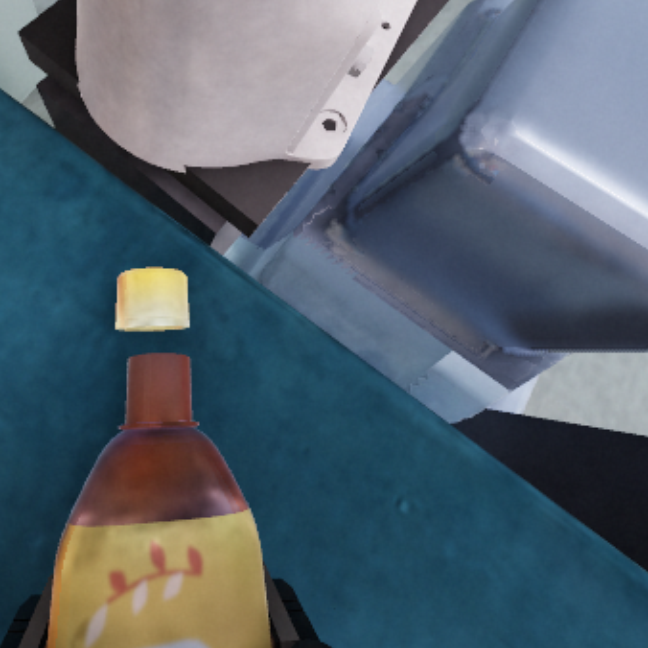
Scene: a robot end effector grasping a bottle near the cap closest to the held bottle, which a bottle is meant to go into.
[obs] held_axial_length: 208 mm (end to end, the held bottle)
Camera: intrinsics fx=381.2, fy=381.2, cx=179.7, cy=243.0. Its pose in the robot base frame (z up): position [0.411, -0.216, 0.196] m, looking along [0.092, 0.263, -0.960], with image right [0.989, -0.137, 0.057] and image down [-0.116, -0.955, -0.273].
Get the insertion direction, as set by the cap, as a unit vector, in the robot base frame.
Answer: [0.10, 0.99, 0.00]
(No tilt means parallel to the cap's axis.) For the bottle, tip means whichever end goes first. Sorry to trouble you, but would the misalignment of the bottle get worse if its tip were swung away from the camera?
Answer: Yes
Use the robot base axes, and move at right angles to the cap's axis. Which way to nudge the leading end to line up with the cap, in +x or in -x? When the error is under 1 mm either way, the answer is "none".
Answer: -x
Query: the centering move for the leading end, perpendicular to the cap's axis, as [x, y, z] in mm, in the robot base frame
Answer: [-2.3, 0.3, -6.0]
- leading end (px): (159, 358)
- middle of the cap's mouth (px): (152, 328)
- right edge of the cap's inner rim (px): (183, 327)
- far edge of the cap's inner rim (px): (153, 329)
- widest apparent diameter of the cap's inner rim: 62 px
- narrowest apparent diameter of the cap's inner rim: 4 px
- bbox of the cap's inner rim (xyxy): [121, 326, 183, 330]
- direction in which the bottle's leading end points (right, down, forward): [-0.04, -0.89, 0.45]
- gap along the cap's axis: 12.3 mm
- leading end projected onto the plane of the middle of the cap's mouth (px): (158, 327)
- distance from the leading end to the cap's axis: 6.4 mm
